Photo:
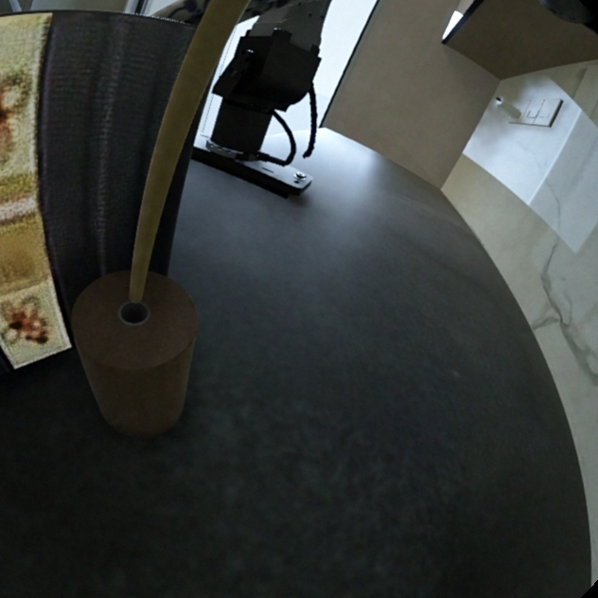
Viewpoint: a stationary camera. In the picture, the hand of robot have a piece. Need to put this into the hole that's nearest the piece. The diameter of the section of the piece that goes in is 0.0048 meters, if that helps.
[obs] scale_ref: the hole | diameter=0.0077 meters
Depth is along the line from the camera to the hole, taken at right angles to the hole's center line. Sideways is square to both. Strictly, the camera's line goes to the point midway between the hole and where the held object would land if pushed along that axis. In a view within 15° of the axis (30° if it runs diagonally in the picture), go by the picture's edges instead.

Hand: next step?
Swing the piece's back end 6.2 deg to the left, pivoting on its bottom. Move the piece 2 mm toward the viewer. Then slide it straight in.

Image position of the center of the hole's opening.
[134, 312]

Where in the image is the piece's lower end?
[135, 299]

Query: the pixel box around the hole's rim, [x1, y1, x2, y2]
[120, 302, 147, 323]

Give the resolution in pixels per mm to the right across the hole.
3.5

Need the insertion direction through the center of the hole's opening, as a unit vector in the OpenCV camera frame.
[-0.34, 0.70, 0.63]

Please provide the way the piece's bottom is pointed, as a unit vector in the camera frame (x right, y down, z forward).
[-0.42, 0.71, 0.57]

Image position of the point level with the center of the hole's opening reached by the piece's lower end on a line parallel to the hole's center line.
[135, 307]
